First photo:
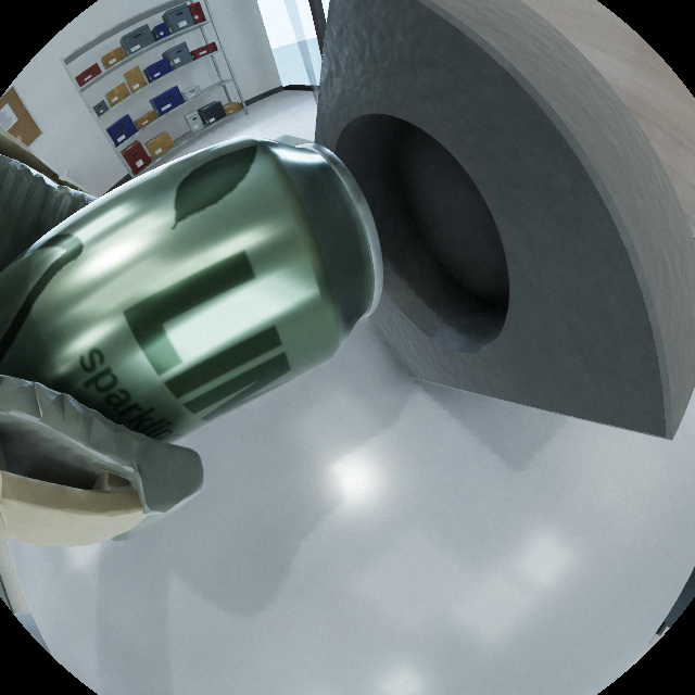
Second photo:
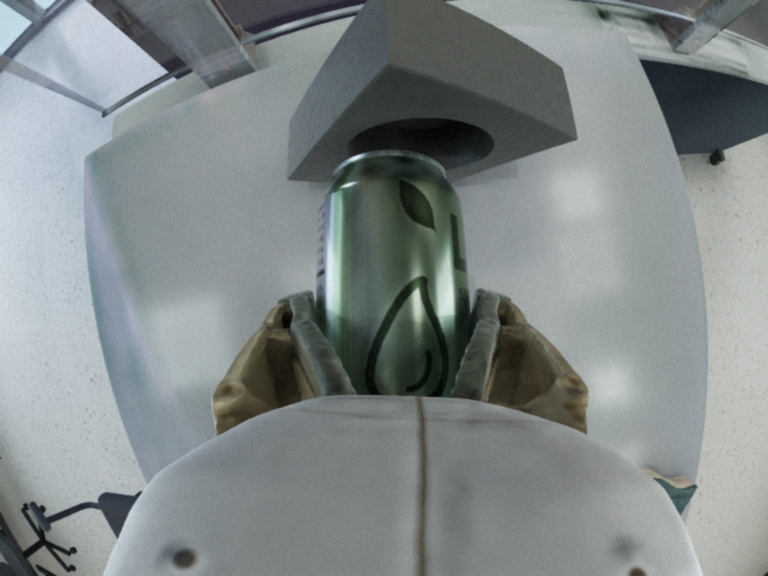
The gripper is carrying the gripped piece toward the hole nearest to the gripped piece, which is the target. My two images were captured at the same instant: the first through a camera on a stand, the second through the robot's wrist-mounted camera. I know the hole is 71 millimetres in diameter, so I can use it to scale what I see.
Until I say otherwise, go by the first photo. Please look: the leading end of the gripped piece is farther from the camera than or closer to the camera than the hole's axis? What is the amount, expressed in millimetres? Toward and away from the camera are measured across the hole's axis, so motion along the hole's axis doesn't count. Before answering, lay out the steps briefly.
The first photo: leading end at (328, 233), hole at (403, 242)
The second photo: leading end at (389, 178), hole at (420, 150)
Let g be the gap along the axis, d the offset away from the first photo's camera, and s the offset downward in the first photo
s ≈ -12.1 mm
In the first photo it looks 17.1 mm out along the axis: 0.89 g + 0.45 d + 0.04 s = 17.1
In the second photo it looks -15.6 mm across the axis (right is positive): -0.75 d + 0.66 s = -15.6
Solving: g = 14.6 mm, d = 10.2 mm
So: 10.2 mm farther
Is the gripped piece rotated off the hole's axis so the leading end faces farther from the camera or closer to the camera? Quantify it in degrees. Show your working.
If it were straight, the gripped piece would be seen about 75° from end-on
It's seen about 68° from end-on
Its back end leans 75 - 68 = 7° closer to the camera, so its leading end points farther from the camera
So: 7 degrees farther
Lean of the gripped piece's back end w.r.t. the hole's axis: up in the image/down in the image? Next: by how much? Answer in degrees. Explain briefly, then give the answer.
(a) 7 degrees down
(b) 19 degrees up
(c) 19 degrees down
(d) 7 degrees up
Leading end at (328, 233)
50 mm back along its center line: (161, 306)
If it were straight, that would be at (178, 325)
The difference has a component of 22.5 px up in the image
At about 3.58 px/mm, that's 22.5 / 3.58 = 6.3 mm
Its back end leans asin(6.3 / 50) = 7° that way, so its leading end points down in the image
So: d
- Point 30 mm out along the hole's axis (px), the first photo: (306, 296)
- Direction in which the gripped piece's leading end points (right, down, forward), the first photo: [0.85, -0.44, 0.29]
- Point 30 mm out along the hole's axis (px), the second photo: (423, 209)
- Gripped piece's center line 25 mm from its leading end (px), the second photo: (390, 227)
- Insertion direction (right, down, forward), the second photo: [-0.03, -1.00, -0.02]
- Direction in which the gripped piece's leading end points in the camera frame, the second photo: [-0.02, -0.99, 0.16]
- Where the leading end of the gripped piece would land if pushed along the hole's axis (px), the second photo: (388, 150)
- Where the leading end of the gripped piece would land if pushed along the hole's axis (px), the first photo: (370, 212)
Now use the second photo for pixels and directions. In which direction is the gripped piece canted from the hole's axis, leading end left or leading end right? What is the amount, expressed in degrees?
1 degree left
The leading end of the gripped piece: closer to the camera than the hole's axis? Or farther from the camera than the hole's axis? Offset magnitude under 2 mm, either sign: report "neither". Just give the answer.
neither
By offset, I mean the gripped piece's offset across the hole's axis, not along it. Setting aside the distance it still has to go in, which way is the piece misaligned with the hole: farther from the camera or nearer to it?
Nearer
